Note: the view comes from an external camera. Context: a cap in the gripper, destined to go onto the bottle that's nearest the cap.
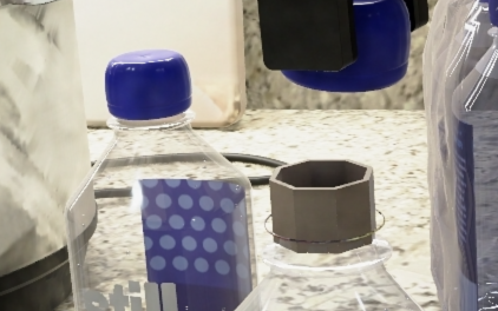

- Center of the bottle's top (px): [321, 173]
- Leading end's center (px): [342, 73]
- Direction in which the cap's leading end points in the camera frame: [0.03, 0.94, 0.33]
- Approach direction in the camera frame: [0.10, 0.97, 0.23]
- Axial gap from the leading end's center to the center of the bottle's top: 25 mm
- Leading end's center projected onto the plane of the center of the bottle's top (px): [348, 169]

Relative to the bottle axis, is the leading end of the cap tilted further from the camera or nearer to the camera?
Further

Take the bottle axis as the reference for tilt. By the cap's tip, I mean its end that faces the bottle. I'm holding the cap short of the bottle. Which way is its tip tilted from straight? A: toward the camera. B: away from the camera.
B

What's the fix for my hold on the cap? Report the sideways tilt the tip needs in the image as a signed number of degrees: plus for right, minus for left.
5°

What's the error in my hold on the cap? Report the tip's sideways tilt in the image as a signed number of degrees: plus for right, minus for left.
-5°

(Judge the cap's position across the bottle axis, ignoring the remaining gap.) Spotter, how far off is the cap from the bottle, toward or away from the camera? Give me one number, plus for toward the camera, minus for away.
-2 mm

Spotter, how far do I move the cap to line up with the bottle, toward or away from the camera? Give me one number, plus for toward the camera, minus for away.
+2 mm
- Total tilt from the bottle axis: 7°
